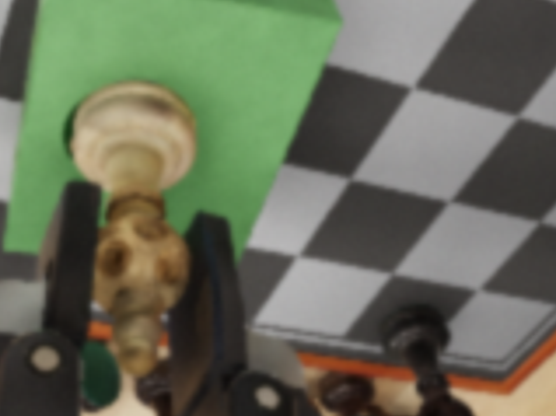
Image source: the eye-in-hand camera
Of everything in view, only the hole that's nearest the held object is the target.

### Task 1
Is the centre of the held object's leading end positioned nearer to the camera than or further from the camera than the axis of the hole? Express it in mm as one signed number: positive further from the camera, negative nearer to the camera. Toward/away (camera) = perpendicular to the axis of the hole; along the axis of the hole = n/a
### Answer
-3.6
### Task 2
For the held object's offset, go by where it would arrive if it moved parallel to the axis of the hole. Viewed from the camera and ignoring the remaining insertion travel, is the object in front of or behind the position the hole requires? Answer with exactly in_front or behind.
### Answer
in_front
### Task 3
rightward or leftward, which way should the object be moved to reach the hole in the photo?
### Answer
leftward
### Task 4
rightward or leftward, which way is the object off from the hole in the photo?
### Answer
rightward
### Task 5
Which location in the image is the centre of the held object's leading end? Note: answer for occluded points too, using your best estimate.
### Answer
(135, 125)
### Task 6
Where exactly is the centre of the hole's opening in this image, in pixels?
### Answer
(129, 136)
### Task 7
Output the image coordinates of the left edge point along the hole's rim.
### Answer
(62, 140)
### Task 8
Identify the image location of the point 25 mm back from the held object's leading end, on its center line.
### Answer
(137, 199)
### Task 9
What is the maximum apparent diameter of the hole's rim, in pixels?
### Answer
132
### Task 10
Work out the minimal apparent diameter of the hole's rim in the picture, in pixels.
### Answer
99
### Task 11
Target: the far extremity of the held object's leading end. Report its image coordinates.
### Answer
(137, 170)
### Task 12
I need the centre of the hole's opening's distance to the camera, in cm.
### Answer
19.5 cm
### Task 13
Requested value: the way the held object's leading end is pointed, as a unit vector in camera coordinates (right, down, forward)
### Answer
[-0.10, -0.64, 0.76]
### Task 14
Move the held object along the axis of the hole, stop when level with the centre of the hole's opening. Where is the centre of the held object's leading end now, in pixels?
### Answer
(135, 124)
